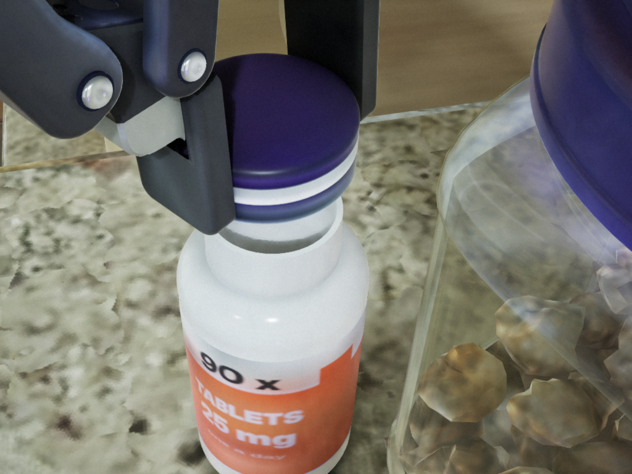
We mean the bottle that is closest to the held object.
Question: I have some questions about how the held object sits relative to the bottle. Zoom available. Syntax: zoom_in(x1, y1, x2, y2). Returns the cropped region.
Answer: zoom_in(120, 70, 390, 340)
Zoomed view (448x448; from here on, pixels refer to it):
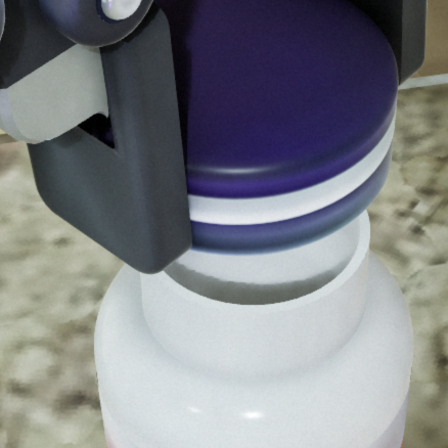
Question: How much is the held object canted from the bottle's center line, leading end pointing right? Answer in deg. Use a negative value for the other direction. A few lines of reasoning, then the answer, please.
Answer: Leading end at (241, 148)
10 mm back along its center line: (239, 90)
If it were straight, that would be at (239, 89)
The difference has a component of 0.6 px left
At about 7.89 px/mm, that's 0.6 / 7.89 = 0.1 mm
Its top leans asin(0.1 / 10) = 1° that way, so its leading end points right
Final answer: +1
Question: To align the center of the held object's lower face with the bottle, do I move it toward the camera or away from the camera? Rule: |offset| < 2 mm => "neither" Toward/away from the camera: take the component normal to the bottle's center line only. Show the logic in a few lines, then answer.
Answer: Leading end at (241, 148), bottle at (253, 225)
Gap along the axis ≈ 19.0 mm
Pushed straight on, it lands at (243, 249)
Its miss has a component of 23.2 px toward the camera
Scale that way ≈ 4.91 px/mm
Offset = 23.2 / 4.91 = 4.7 mm
Final answer: away
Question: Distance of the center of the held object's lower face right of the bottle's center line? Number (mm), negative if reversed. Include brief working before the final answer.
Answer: Leading end at (241, 148), bottle at (253, 225)
Gap along the axis ≈ 19.0 mm
Pushed straight on, it lands at (243, 249)
Its miss has a component of 11.0 px left
Scale that way ≈ 6.94 px/mm
Offset = 11.0 / 6.94 = 1.6 mm
Final answer: -1.6
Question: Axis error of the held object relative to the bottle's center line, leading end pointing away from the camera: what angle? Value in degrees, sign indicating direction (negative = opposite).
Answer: +1
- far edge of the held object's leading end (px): (239, 54)
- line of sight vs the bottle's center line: 45°
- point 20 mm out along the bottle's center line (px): (252, 119)
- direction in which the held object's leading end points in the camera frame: [-0.02, 0.67, 0.74]
